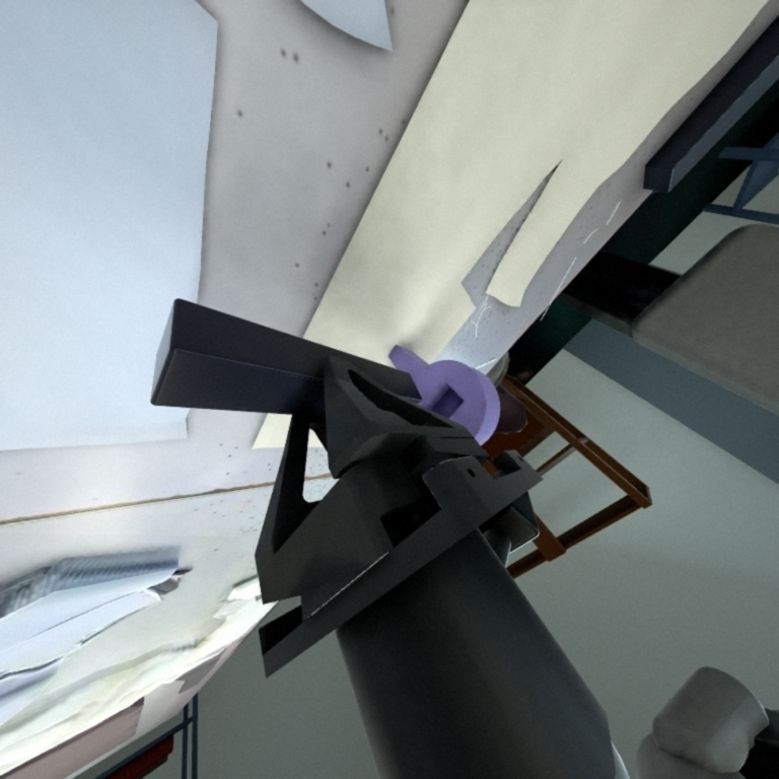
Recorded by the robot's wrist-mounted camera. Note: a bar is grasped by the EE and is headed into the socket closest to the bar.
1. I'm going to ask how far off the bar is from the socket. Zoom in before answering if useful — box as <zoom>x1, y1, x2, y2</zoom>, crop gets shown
<zoom>260, 280, 560, 580</zoom>
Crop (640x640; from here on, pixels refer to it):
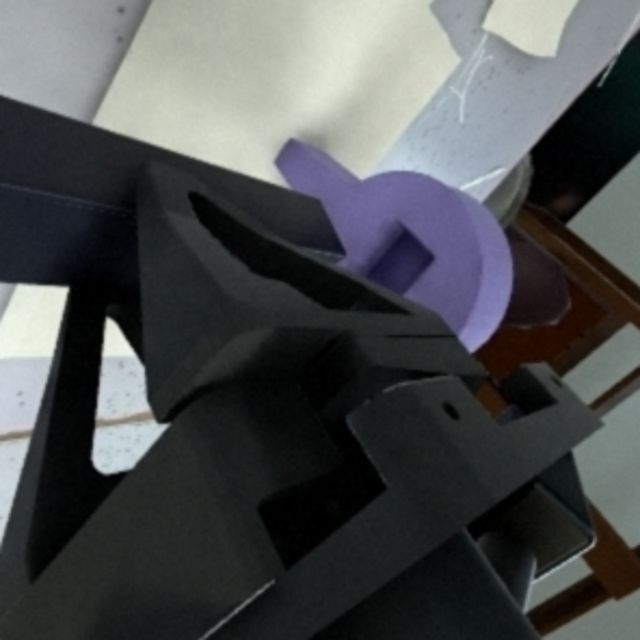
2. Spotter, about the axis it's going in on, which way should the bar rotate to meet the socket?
Counterclockwise
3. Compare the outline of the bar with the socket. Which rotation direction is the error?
Clockwise
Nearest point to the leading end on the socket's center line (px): (334, 257)
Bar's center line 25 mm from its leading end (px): (258, 242)
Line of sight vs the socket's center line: 33°
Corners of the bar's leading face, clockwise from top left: (261, 246), (321, 197), (349, 256), (283, 303)
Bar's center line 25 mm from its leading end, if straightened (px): (255, 242)
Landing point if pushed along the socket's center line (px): (353, 260)
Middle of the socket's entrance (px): (384, 267)
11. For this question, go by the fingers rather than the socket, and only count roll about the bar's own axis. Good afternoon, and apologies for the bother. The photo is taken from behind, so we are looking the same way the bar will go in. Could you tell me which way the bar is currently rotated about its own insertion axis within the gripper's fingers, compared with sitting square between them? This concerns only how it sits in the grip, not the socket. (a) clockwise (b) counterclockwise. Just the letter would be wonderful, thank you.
a
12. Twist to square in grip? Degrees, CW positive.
-13°
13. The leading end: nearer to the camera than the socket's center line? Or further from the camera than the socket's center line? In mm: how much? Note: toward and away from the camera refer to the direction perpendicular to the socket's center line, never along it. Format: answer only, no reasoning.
16.0 mm further
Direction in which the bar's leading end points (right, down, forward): [0.65, 0.14, 0.74]
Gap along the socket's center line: 33.6 mm
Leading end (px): (302, 250)
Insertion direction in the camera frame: [0.69, 0.15, 0.71]
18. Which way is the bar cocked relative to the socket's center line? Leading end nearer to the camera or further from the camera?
Further
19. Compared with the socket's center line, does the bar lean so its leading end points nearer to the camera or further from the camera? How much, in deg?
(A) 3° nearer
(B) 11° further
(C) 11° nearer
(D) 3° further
D
